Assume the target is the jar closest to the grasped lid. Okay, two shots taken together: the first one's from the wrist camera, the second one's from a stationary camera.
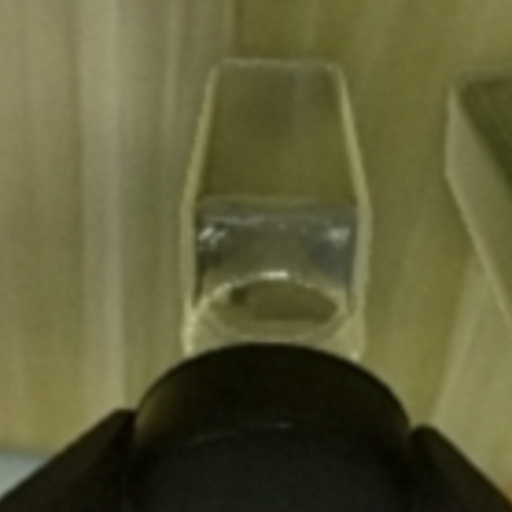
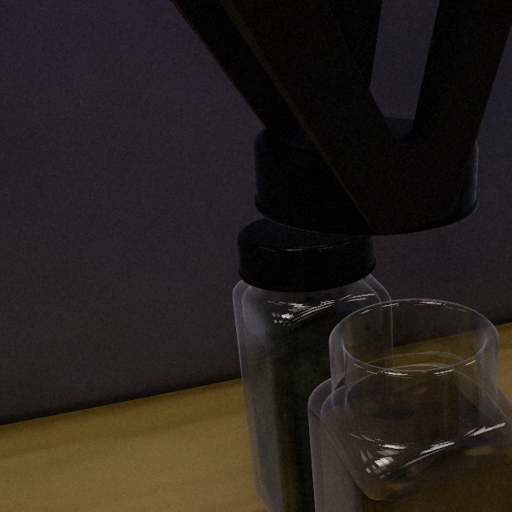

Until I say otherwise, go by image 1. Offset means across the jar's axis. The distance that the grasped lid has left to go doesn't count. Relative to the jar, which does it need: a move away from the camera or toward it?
away

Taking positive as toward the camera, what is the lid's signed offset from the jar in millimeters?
+9.9 mm
